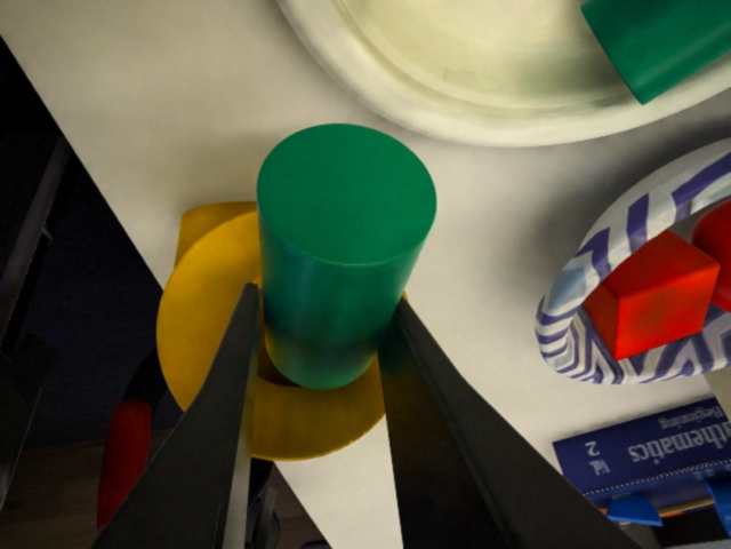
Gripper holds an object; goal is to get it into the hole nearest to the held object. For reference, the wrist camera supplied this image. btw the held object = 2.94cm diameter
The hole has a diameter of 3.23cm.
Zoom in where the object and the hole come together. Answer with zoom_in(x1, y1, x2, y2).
zoom_in(70, 110, 490, 530)
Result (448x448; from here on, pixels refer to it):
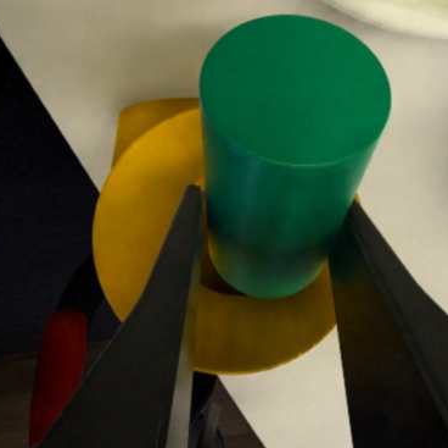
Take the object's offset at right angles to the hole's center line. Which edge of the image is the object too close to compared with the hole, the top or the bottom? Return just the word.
bottom
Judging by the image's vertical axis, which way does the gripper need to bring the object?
Up
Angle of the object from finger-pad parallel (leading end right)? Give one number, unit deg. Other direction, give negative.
1
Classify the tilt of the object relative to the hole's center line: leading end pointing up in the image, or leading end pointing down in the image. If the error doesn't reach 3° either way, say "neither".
Down
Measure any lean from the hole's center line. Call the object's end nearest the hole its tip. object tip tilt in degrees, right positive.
7
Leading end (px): [269, 240]
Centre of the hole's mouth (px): [238, 229]
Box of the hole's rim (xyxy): [172, 168, 301, 295]
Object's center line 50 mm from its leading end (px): [291, 120]
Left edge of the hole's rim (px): [172, 226]
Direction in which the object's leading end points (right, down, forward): [-0.14, 0.50, 0.86]
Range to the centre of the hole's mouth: 14.0 cm
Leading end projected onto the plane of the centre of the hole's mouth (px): [265, 243]
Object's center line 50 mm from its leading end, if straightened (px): [331, 185]
